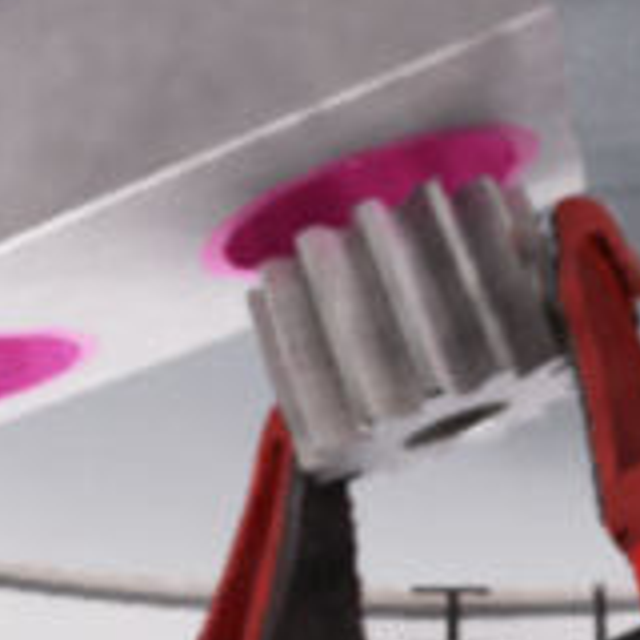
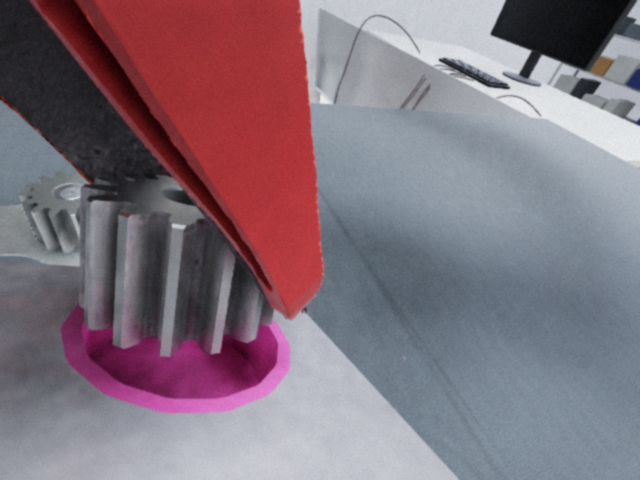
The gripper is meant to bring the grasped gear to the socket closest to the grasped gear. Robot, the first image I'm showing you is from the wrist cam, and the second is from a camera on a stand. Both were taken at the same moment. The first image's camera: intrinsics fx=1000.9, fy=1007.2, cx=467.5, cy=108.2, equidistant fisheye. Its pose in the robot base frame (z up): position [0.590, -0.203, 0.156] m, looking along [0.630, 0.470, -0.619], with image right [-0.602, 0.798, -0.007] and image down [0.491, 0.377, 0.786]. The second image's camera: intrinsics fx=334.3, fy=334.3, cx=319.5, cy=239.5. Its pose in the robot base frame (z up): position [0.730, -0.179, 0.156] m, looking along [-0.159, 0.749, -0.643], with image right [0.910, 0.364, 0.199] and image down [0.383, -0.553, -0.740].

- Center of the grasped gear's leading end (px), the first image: [391, 256]
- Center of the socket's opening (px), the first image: [372, 210]
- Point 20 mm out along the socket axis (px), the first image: [420, 339]
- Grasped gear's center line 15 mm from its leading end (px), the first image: [428, 353]
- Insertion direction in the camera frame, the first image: [-0.36, -0.87, 0.33]
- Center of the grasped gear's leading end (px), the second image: [187, 300]
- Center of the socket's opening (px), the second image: [191, 330]
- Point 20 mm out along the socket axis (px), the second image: [213, 258]
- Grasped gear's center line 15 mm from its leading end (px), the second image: [194, 242]
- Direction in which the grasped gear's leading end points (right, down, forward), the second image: [-0.22, 0.93, 0.29]
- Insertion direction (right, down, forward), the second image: [-0.34, 0.91, 0.23]
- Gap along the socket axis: 8 mm
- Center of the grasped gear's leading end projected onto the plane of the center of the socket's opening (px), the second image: [179, 329]
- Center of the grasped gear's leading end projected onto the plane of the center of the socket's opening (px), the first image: [371, 204]

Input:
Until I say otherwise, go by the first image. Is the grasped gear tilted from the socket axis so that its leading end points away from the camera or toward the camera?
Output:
Away

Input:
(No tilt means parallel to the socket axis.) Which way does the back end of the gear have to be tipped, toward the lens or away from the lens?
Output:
Away from the lens

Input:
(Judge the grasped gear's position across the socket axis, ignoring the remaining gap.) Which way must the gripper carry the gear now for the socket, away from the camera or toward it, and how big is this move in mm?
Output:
Away from the camera, 3 mm.

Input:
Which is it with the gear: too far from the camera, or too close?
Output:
Too close to the camera, 3 mm.

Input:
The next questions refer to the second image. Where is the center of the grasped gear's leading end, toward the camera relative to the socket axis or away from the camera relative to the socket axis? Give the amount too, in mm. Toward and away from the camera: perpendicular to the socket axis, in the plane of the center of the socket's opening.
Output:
1 mm toward
